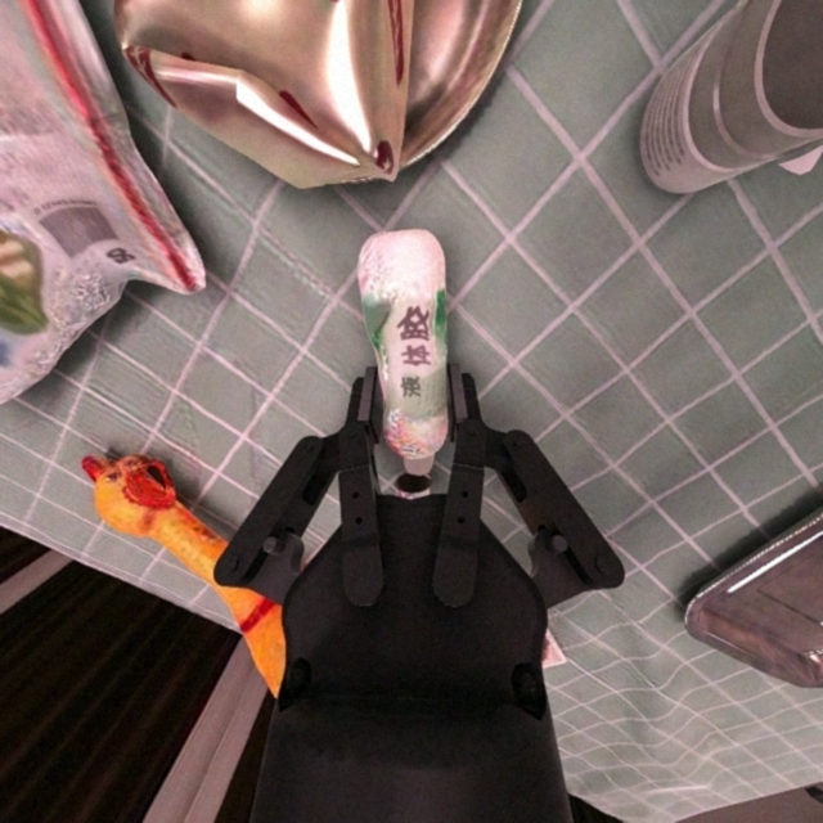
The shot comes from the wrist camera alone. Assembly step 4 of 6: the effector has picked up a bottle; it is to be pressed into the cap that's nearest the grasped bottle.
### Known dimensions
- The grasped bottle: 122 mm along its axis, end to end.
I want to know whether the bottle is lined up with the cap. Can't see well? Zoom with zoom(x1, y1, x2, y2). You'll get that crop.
zoom(350, 380, 500, 530)
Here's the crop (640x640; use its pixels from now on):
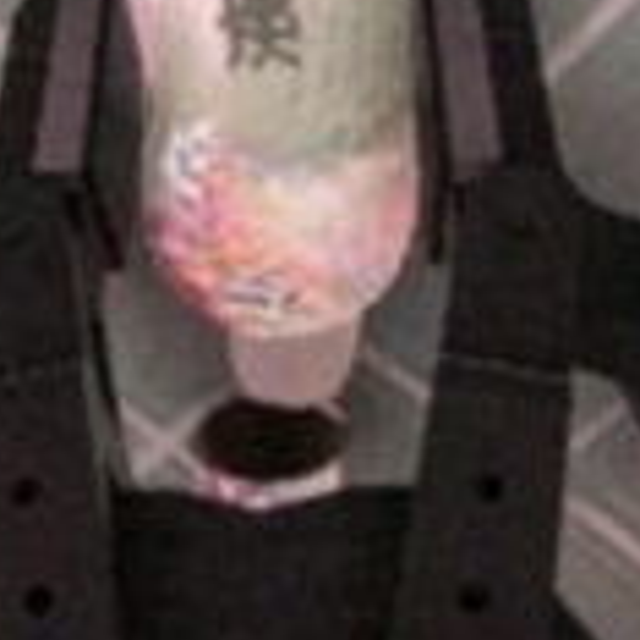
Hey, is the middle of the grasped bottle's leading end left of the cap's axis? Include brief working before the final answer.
Leading end at [298, 365], cap at [269, 435]
Gap along the axis ≈ 9.8 mm
Pushed straight in, it lands at [298, 422]
Its miss has a component of 29.3 px right
Scale that way ≈ 6.91 px/mm
Offset = 29.3 / 6.91 = 4.2 mm
Answer: No
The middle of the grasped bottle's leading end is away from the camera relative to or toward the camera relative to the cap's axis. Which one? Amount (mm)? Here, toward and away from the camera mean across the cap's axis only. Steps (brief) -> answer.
Leading end at [298, 365], cap at [269, 435]
Gap along the axis ≈ 9.8 mm
Pushed straight in, it lands at [298, 422]
Its miss has a component of 12.6 px away from the camera
Scale that way ≈ 4.37 px/mm
Offset = 12.6 / 4.37 = 2.9 mm
Answer: Away, 2.9 mm
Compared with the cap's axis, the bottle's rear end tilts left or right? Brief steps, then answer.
Leading end at [298, 365]
50 mm back along its center line: [267, 38]
If it were straight, that would be at [293, 28]
The difference has a component of 25.8 px left
At about 8.04 px/mm, that's 25.8 / 8.04 = 3.2 mm
Its rear end leans asin(3.2 / 50) = 4° that way, so its leading end points right
Answer: Left
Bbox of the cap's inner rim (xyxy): [203, 395, 336, 480]
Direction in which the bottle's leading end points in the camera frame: [0.09, 0.89, 0.45]
